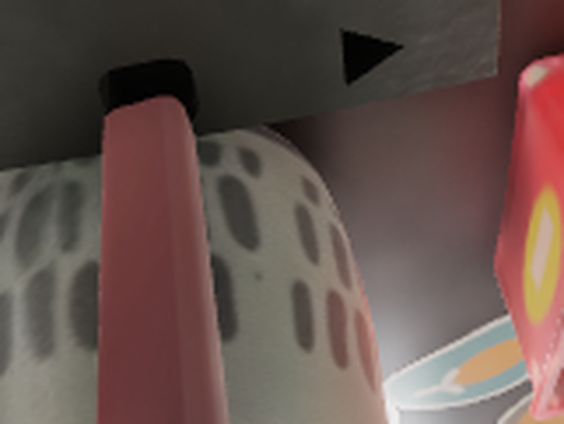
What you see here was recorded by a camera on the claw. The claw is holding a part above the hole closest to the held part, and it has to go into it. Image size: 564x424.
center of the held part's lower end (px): (149,132)
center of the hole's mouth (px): (149,97)
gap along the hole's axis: 2.3 mm
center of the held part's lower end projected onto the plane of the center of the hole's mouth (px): (148,124)

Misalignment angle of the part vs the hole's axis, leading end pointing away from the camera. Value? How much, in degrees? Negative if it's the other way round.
6

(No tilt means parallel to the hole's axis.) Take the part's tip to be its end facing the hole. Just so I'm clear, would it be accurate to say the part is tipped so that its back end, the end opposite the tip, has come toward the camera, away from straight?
Yes

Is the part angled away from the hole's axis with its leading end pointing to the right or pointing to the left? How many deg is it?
0°

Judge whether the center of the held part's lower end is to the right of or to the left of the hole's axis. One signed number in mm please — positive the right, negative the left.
-0.5

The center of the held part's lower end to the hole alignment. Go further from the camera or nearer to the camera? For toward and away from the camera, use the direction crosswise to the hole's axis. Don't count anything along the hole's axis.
nearer

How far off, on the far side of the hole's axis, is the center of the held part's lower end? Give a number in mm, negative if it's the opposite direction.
7.1

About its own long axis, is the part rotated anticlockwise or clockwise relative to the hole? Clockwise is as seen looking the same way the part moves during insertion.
anticlockwise
